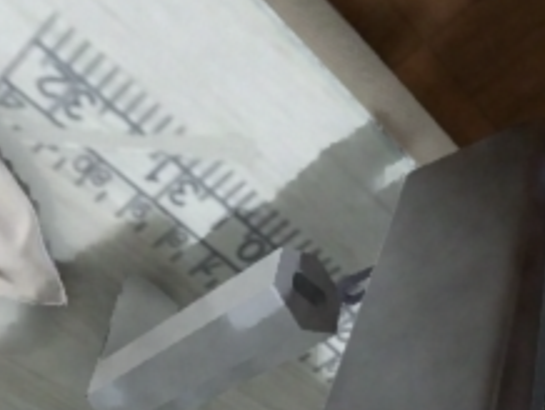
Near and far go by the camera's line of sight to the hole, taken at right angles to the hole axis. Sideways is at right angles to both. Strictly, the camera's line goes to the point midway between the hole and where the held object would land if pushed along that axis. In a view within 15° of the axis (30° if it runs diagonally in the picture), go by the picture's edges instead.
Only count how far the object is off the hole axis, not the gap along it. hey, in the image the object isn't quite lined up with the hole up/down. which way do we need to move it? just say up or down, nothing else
up
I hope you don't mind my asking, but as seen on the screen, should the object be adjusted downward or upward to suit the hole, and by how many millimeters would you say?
Upward, 3.2 mm
